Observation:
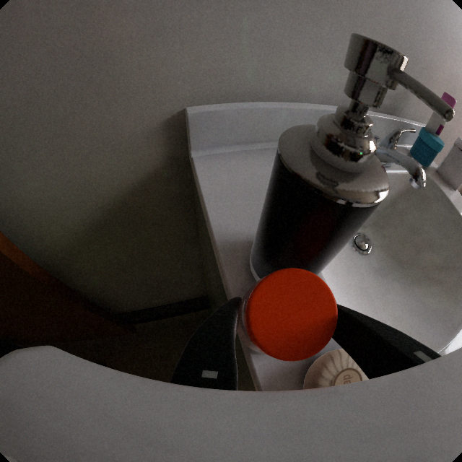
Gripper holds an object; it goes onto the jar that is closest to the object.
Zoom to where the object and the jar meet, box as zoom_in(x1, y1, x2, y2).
zoom_in(170, 210, 360, 400)
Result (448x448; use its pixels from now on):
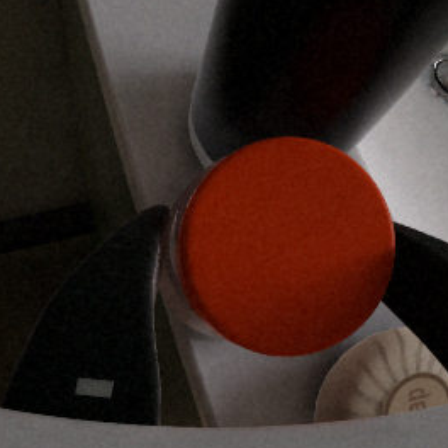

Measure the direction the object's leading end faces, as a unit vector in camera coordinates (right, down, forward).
[-0.01, 0.46, 0.89]

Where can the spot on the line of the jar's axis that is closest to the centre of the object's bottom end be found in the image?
[268, 229]

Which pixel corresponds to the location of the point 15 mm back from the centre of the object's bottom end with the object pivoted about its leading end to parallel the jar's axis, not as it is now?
[294, 237]

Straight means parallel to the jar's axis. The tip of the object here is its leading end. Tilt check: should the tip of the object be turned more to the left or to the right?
left

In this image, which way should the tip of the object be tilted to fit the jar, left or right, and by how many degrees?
Left, 2.5 degrees

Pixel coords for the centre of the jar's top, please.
[264, 232]

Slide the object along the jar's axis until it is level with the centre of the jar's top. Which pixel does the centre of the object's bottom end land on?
[273, 253]

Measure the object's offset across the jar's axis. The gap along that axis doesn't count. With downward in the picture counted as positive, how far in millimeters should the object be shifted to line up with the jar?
-6 mm

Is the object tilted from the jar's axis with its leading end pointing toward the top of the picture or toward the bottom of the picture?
Up

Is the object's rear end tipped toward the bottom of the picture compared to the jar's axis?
Yes

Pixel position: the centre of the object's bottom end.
[277, 250]

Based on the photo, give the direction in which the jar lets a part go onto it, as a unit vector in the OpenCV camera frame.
[-0.05, 0.56, 0.83]

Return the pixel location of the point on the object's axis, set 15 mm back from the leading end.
[292, 244]

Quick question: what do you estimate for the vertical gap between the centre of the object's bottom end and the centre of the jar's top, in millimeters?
4 mm
